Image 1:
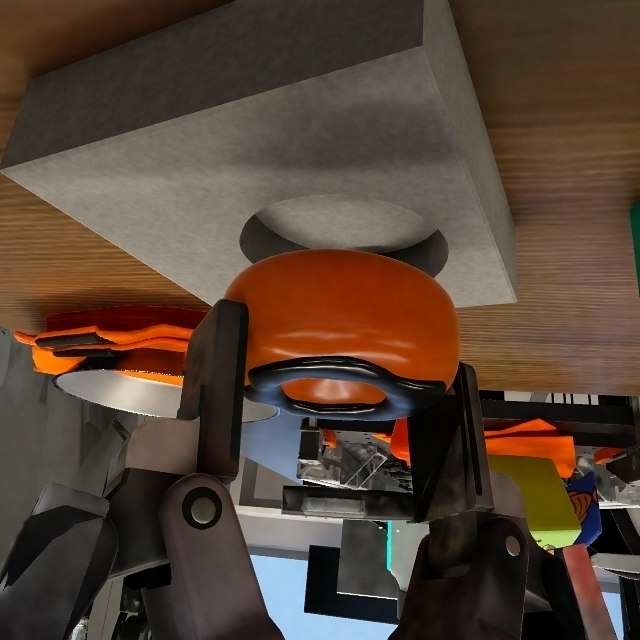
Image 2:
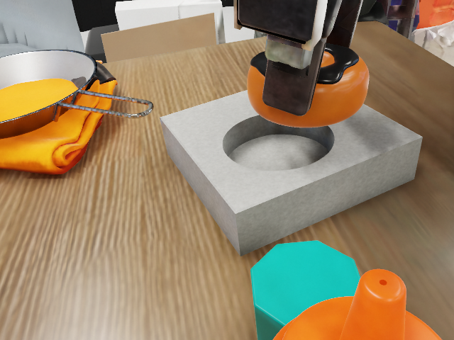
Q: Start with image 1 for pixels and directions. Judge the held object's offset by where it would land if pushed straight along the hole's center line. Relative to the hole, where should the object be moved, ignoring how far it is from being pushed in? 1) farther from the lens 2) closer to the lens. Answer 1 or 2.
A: 1
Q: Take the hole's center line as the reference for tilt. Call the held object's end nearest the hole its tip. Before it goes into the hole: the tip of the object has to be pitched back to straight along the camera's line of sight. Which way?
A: Toward the lens
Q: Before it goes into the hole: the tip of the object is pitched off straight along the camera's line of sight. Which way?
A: Away from the lens
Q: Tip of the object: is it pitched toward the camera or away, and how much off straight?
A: Away, 2°
